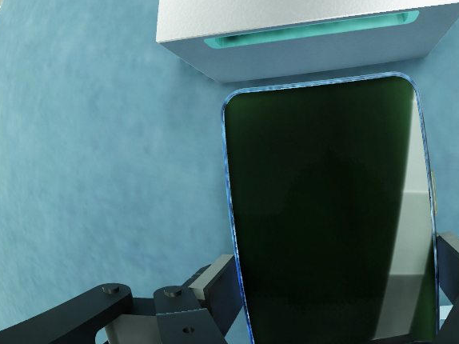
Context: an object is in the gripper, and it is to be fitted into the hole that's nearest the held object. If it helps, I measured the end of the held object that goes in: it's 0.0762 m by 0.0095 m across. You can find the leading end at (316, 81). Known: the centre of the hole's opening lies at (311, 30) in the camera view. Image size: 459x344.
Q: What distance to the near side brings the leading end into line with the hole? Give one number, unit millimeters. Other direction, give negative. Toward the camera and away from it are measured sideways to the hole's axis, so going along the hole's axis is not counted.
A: +2.0

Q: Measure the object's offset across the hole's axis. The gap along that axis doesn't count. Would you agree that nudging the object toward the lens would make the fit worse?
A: No

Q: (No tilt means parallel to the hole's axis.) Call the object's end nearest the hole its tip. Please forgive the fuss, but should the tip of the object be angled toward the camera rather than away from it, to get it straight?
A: No
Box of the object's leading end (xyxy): [229, 68, 403, 92]
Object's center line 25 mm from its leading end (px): (323, 147)
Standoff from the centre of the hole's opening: 20.3 mm
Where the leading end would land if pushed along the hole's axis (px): (310, 32)
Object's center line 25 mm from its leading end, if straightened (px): (324, 147)
